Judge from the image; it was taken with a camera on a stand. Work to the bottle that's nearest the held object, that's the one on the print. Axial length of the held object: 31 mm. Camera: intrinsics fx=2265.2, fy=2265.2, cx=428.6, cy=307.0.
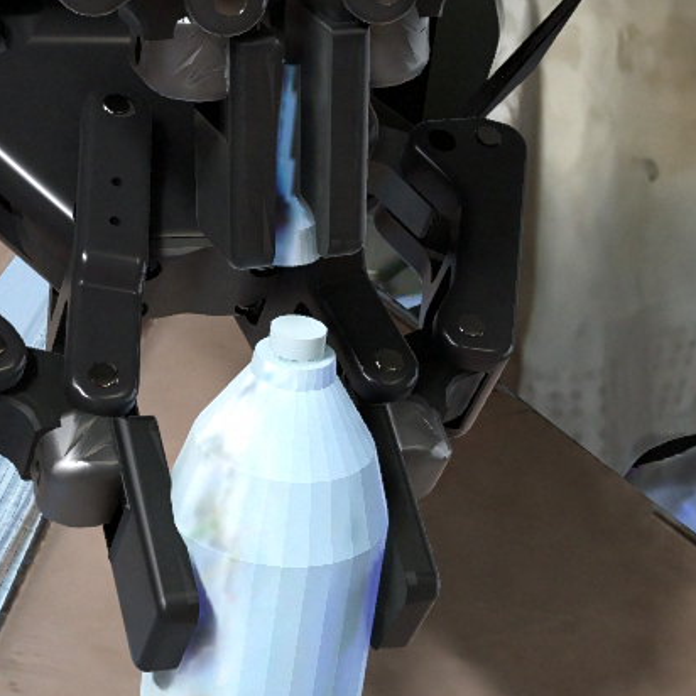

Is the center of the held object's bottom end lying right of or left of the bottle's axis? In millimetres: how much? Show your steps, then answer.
Bottom at (282, 250), bottle at (299, 327)
Gap along the axis ≈ 9.6 mm
Pushed straight on, it lands at (275, 304)
Its miss has a component of 26.5 px left
Scale that way ≈ 6.22 px/mm
Offset = 26.5 / 6.22 = 4.3 mm
So: 4.3 mm left
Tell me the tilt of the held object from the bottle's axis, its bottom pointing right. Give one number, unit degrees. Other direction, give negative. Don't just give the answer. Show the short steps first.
Bottom at (282, 250)
30 mm back along its center line: (292, 71)
If it were straight, that would be at (304, 74)
The difference has a component of 11.8 px left
At about 6.44 px/mm, that's 11.8 / 6.44 = 1.8 mm
Its upper end leans asin(1.8 / 30) = 3° that way, so its bottom points right
So: 3
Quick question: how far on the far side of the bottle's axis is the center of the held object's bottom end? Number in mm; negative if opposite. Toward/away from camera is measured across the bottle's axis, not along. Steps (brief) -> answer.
Bottom at (282, 250), bottle at (299, 327)
Gap along the axis ≈ 9.6 mm
Pushed straight on, it lands at (275, 304)
Its miss has a component of 19.4 px farther from the camera
Scale that way ≈ 2.58 px/mm
Offset = 19.4 / 2.58 = 7.5 mm
So: 7.5
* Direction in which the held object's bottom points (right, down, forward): [-0.08, 0.92, 0.38]
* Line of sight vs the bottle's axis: 65°
